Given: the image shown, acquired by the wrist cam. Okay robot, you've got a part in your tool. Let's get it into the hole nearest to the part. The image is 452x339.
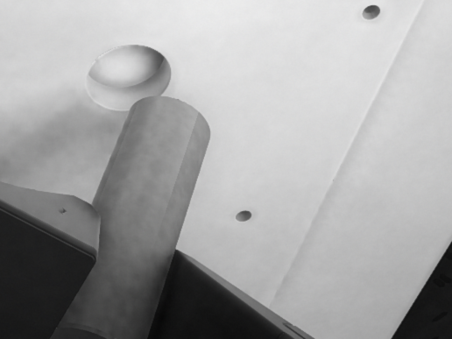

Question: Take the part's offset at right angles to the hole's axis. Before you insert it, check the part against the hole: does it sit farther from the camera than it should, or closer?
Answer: Closer
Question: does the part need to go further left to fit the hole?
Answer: yes
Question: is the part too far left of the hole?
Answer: no
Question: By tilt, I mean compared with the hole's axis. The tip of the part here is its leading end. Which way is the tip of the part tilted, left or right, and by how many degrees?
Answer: Right, 25 degrees
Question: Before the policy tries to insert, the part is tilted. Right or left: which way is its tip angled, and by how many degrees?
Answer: Right, 25 degrees
